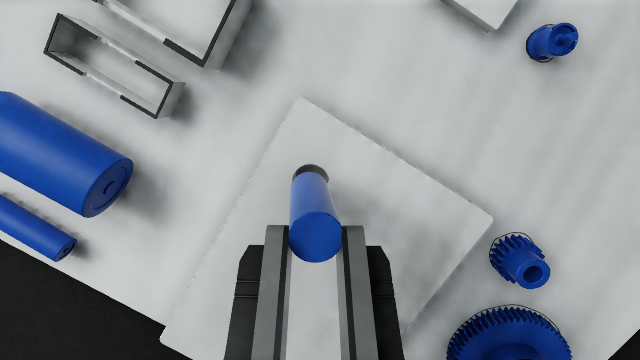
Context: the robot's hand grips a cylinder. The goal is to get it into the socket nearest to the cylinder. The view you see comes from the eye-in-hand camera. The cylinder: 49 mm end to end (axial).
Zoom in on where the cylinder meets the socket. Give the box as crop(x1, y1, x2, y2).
crop(220, 150, 350, 280)
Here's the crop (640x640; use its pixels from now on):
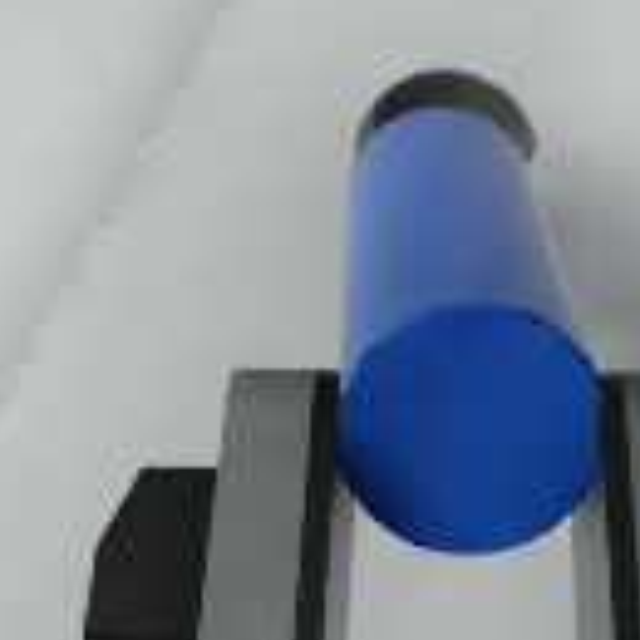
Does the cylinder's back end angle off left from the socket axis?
No
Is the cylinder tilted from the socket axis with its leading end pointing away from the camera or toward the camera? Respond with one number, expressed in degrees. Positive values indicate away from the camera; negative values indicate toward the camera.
2
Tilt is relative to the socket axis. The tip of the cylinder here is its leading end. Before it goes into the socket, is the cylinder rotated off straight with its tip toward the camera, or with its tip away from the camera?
It's rotated with its tip away from the camera.
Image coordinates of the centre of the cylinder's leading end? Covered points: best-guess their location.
(438, 195)
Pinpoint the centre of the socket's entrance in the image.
(446, 159)
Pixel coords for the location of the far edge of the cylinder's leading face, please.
(416, 281)
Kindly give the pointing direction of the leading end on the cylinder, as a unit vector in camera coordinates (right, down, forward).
[-0.07, -0.25, 0.96]
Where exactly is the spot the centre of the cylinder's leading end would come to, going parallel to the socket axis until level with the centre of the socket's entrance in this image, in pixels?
(448, 159)
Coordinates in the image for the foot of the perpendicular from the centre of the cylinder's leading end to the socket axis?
(436, 195)
